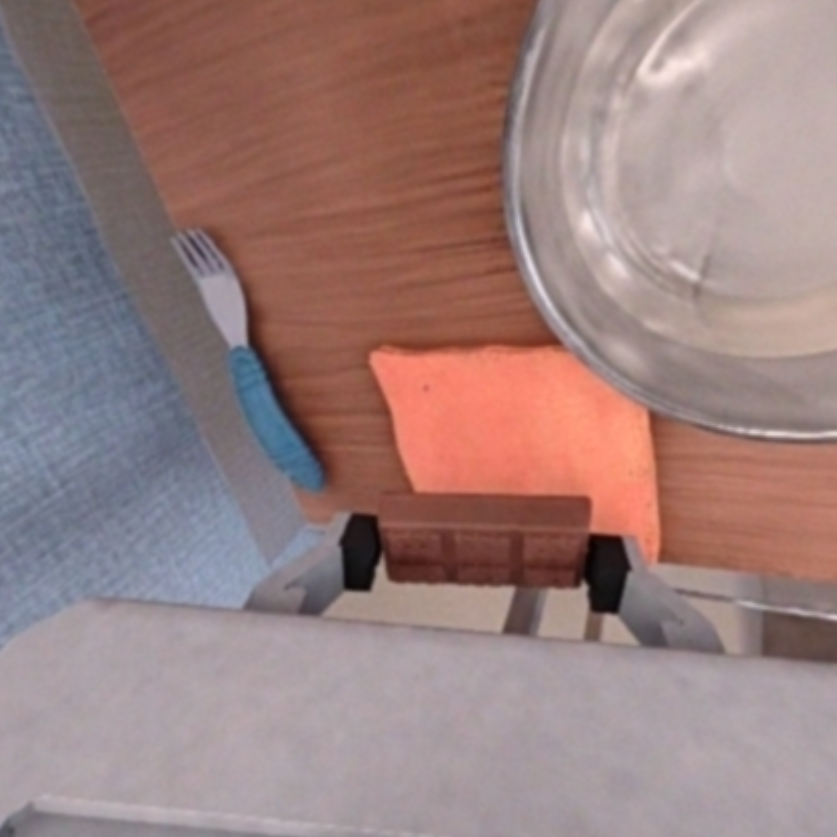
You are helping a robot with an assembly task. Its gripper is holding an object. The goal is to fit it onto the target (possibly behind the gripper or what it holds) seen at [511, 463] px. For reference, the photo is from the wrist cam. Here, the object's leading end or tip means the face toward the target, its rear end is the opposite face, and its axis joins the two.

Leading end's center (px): [483, 531]
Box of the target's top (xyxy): [364, 334, 657, 575]
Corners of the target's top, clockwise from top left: [364, 352], [638, 334], [657, 575], [429, 548]
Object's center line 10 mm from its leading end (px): [482, 556]
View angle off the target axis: 41°
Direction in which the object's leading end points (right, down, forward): [0.06, -0.50, 0.86]
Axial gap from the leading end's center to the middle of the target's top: 0.0388 m
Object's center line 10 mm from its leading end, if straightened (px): [474, 554]
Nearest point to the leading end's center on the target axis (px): [480, 534]
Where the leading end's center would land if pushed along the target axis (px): [514, 460]
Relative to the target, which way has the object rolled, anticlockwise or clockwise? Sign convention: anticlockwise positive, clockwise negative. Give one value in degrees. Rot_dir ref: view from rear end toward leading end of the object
-12
